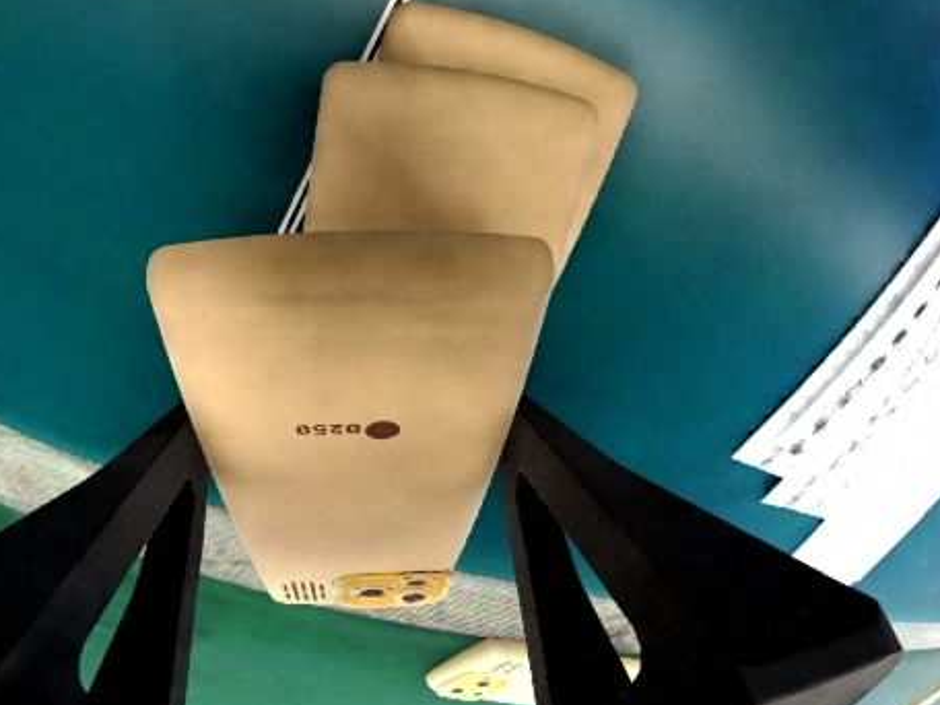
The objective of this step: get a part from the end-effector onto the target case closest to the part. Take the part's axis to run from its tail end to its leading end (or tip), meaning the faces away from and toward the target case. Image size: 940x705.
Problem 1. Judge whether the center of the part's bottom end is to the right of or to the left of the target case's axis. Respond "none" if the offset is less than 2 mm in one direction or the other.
left

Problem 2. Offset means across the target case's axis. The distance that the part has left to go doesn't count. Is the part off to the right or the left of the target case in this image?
The left

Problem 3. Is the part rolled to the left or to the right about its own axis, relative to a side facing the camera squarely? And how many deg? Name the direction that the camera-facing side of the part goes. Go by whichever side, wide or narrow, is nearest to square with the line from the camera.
0 deg

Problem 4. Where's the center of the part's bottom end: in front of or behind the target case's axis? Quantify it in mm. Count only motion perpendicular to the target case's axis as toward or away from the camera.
behind, 6.5 mm

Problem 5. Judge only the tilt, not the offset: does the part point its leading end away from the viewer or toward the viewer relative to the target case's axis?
toward

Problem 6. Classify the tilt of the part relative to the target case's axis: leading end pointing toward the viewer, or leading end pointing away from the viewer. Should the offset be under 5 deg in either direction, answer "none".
toward

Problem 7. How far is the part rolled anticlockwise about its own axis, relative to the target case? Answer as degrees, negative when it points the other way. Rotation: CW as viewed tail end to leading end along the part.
8
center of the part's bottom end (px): [354, 481]
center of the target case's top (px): [414, 384]
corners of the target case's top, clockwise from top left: [337, 88], [595, 123], [454, 551], [291, 545]
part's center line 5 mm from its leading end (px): [355, 503]
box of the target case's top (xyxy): [291, 88, 595, 551]
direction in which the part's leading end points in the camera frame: [-0.02, -0.71, 0.70]
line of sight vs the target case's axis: 41 deg
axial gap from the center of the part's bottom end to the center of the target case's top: 21.2 mm
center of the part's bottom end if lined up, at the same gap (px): [423, 454]
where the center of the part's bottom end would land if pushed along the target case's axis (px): [352, 411]
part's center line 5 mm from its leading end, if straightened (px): [355, 499]
